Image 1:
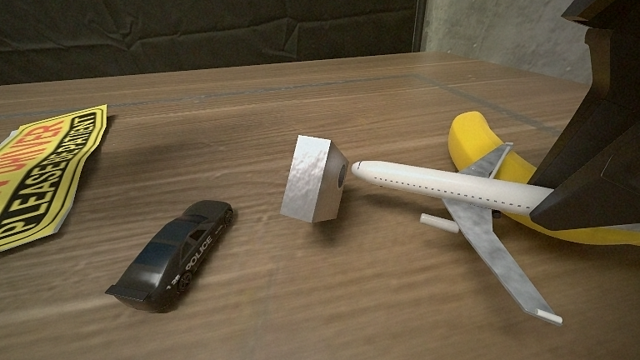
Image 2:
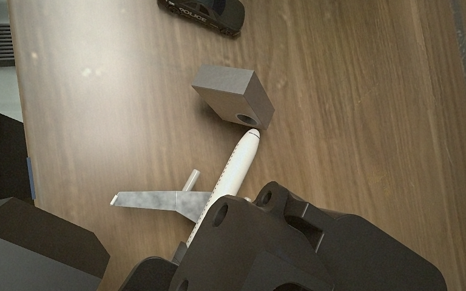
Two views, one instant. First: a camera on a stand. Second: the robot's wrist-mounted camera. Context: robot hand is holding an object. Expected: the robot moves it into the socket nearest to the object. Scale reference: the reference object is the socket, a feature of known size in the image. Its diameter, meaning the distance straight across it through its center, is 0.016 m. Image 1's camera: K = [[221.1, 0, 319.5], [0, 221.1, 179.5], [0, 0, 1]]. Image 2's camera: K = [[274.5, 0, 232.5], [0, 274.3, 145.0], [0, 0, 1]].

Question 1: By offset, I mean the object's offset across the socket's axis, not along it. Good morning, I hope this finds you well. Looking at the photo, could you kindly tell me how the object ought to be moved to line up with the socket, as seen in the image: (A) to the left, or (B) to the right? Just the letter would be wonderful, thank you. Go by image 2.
A

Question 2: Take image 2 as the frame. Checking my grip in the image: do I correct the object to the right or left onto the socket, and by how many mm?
Left, 9 mm

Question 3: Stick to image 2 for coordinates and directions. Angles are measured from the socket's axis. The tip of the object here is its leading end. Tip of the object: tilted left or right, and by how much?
Right by 3°

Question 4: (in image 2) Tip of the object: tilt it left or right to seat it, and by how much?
Left by 3°

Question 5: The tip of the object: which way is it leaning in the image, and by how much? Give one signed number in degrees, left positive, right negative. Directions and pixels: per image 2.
-3°

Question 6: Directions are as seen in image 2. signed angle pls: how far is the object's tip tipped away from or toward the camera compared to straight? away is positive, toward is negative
+5°

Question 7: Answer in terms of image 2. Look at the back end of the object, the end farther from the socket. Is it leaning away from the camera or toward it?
Toward it

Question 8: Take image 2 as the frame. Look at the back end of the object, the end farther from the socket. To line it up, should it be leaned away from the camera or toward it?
Away
